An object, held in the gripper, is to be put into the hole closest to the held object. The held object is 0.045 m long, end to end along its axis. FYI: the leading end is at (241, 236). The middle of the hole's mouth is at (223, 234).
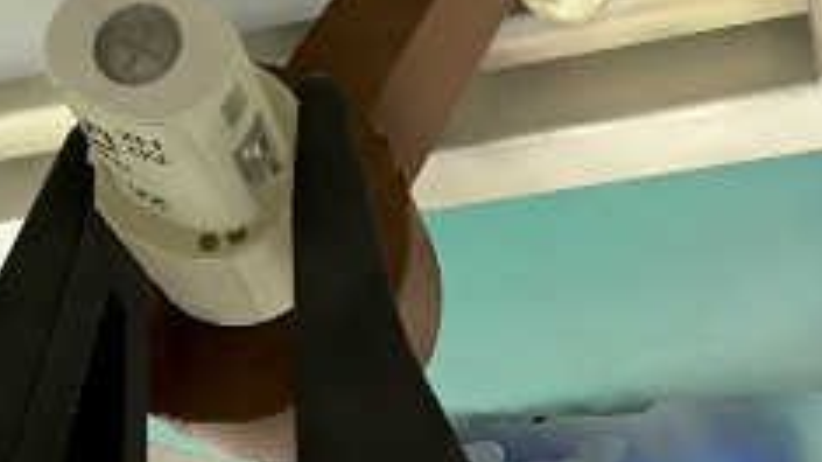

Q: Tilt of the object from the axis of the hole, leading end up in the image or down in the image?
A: down
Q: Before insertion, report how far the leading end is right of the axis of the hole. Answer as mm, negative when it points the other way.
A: 5
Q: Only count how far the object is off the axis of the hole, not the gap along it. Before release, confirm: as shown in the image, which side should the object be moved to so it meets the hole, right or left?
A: Left
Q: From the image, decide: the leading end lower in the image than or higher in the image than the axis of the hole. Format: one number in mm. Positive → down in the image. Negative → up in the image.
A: 3
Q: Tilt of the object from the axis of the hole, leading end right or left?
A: left
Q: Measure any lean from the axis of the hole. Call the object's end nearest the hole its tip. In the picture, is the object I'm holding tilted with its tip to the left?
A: Yes
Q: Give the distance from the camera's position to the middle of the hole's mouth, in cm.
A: 16.3 cm
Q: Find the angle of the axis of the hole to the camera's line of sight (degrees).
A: 22
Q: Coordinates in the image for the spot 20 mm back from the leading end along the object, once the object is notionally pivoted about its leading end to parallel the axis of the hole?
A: (188, 173)
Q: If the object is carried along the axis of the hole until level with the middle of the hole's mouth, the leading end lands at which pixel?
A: (264, 263)
